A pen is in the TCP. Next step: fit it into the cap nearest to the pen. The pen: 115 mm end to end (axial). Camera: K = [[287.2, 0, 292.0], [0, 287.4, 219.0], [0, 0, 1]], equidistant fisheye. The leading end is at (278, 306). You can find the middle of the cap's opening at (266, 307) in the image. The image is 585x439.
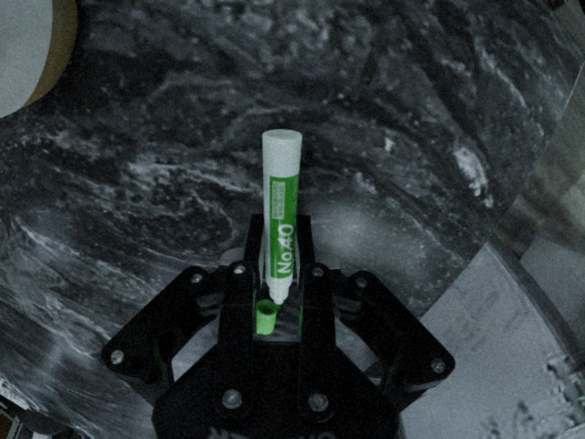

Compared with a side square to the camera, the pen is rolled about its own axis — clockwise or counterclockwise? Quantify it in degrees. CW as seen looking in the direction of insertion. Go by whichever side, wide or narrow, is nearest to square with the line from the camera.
Unclear from this view: somewhere between 8° clockwise and 23° counterclockwise. A closer look or another angle would help.
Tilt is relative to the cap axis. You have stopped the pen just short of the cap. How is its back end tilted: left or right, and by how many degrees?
Left, 11°
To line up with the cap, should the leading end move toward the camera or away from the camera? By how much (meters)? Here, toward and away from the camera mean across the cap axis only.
Away, 0.0040 m
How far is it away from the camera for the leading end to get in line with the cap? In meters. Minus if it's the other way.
0.0040
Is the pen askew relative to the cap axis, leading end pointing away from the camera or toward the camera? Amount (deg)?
Away, 3°
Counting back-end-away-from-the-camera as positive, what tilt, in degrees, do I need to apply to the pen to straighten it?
3 degrees
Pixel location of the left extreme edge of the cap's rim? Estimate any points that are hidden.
(258, 304)
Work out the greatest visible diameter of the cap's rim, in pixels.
18 px
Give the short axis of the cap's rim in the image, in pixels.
13 px
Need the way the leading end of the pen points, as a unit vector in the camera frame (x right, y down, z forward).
[-0.04, 0.85, 0.53]
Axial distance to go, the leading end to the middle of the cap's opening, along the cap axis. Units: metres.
0.0083 m
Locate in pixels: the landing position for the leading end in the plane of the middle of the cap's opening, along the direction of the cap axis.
(276, 314)
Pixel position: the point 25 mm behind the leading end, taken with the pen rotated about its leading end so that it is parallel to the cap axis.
(286, 281)
